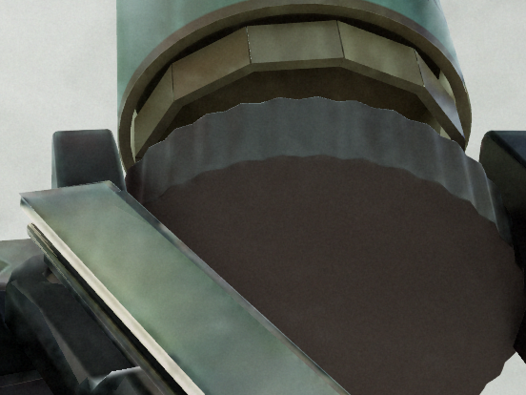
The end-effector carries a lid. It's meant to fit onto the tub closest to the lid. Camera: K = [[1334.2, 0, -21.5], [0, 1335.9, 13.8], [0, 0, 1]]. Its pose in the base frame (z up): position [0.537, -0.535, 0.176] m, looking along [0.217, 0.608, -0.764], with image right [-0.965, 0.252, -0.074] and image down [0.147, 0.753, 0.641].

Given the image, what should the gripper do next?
Tilt the lid's rear end 3 degrees to the right and 5 degrees away from the viewer, pivoting on its leading end. Shift the lid 2.0 mm away from the viewer. Then slide it straight on.

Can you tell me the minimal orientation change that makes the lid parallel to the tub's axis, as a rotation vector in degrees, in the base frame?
[-5, -3, 0]

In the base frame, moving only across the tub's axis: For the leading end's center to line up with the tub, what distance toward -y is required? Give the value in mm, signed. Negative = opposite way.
-2.0

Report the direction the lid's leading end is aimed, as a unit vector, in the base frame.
[-0.06, 0.09, -0.99]

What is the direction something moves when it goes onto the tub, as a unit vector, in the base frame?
[0.00, 0.00, -1.00]
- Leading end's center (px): (302, 251)
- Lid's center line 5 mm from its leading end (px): (303, 282)
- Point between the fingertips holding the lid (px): (287, 197)
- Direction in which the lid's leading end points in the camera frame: [0.15, -0.58, 0.80]
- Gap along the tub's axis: 13.6 mm
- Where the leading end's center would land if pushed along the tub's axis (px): (290, 170)
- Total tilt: 6 degrees
